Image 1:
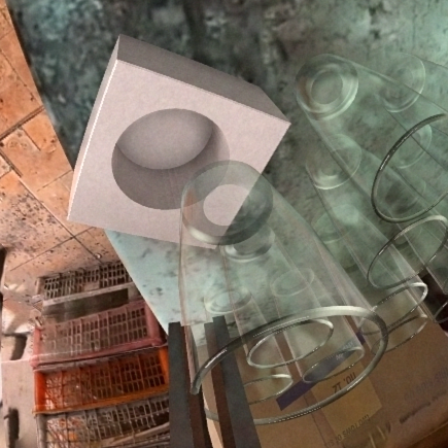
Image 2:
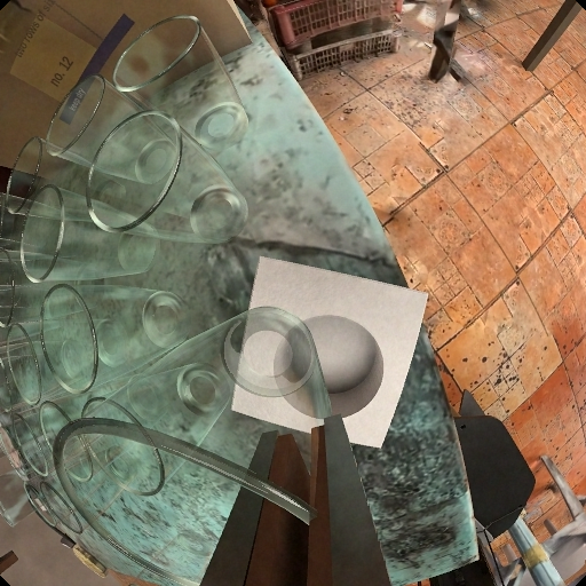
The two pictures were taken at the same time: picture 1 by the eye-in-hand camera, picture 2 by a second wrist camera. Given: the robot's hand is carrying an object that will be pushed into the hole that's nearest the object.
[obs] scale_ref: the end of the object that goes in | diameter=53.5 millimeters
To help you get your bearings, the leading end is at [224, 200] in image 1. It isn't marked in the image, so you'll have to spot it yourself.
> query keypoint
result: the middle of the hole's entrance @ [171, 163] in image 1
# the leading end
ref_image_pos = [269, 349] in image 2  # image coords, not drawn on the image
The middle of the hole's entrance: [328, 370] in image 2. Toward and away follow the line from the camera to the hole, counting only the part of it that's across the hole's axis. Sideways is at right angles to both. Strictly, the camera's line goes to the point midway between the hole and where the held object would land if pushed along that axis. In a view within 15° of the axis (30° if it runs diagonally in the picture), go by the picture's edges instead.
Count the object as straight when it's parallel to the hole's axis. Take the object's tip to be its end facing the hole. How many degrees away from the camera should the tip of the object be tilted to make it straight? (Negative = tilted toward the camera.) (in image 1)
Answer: -9°
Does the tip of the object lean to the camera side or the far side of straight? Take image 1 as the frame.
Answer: It leans to the far side, by 9°.
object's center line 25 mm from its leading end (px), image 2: [259, 371]
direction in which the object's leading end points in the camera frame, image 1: [-0.23, -0.43, 0.87]
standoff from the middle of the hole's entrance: 11 mm
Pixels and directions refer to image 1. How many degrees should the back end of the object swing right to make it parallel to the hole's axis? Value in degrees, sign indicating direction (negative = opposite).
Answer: 1
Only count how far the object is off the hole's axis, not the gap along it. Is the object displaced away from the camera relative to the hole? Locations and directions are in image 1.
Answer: Yes
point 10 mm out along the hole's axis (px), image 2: [326, 376]
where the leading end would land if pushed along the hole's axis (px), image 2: [275, 345]
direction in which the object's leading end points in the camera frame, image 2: [0.10, -0.18, 0.98]
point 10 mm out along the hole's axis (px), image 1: [174, 175]
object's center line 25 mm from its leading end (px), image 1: [235, 227]
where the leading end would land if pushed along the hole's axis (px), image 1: [220, 187]
